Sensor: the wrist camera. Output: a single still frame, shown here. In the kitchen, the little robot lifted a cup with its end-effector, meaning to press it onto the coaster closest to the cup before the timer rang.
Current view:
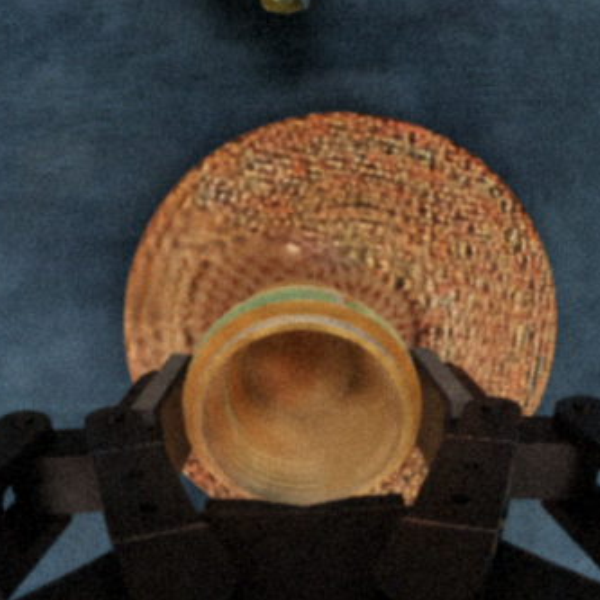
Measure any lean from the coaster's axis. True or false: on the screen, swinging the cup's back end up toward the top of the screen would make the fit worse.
False

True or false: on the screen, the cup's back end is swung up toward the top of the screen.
False

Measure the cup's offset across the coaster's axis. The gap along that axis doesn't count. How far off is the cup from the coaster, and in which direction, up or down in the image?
1.0 mm down

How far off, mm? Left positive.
14.3 mm

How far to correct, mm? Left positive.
-14.3 mm
